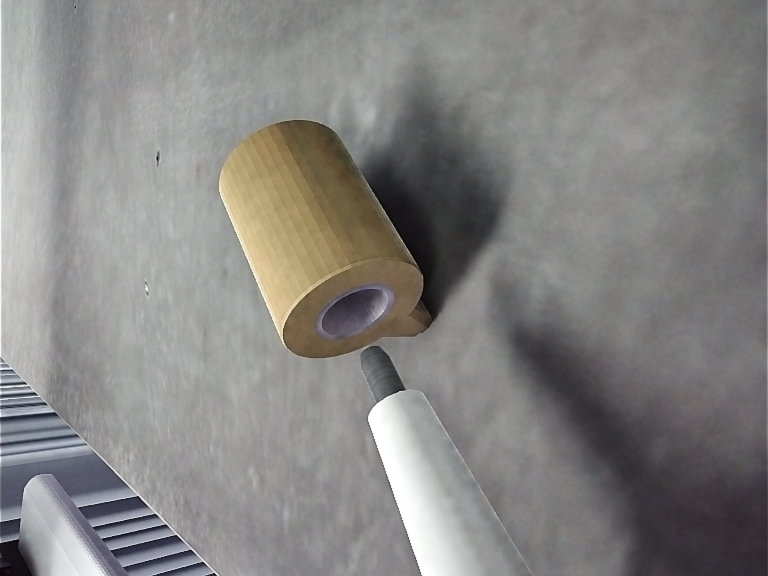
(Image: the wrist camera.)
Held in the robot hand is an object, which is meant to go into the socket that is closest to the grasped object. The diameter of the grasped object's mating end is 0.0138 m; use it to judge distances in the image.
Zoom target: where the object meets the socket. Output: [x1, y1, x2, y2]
[150, 126, 600, 576]
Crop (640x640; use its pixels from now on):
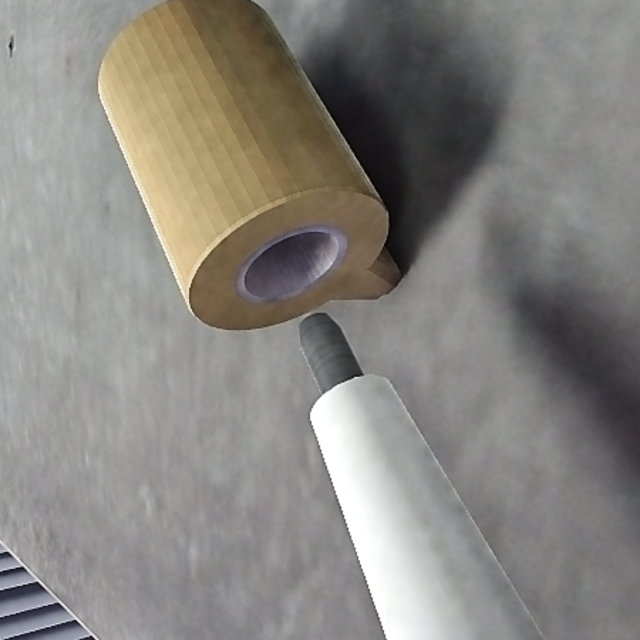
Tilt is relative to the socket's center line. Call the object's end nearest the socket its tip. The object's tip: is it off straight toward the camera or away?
Away, by 6°.
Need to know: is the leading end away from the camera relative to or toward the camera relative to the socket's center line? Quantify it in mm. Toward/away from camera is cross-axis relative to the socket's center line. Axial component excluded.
0 mm
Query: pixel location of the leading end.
(313, 321)
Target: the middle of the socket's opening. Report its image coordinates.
(292, 265)
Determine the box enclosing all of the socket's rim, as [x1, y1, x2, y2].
[244, 231, 338, 297]
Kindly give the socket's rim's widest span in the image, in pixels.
103
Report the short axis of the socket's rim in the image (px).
51
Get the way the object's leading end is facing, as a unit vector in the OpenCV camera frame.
[-0.37, -0.71, 0.60]
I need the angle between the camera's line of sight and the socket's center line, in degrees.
60
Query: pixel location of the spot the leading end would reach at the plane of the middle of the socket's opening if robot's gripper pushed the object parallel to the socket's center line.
(285, 267)
